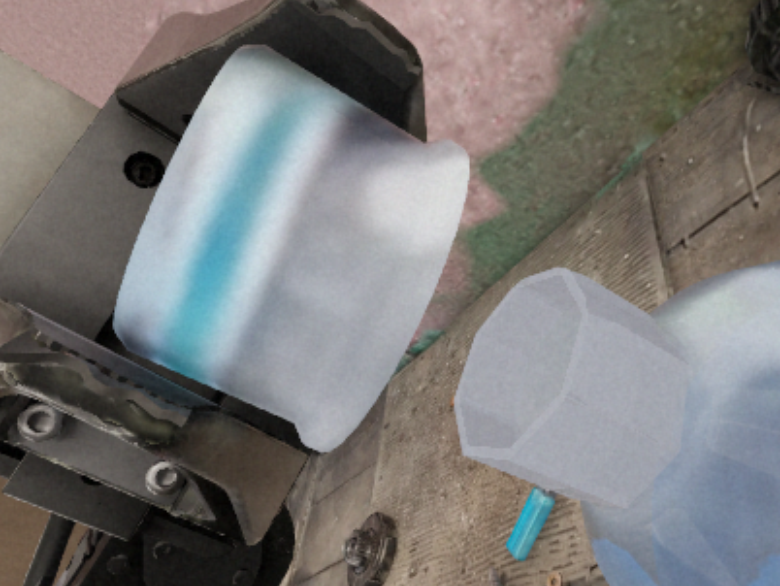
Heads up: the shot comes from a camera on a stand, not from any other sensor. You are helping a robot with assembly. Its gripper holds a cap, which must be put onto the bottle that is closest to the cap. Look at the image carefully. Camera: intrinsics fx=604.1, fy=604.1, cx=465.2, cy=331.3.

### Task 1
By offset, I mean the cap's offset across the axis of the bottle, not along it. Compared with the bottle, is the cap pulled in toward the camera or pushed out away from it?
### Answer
Pulled in
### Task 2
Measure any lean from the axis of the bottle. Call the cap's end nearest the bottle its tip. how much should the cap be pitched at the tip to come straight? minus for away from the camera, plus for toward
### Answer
-5°
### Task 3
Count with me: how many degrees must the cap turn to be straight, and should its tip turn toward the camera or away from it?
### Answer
5 degrees, away from the camera.
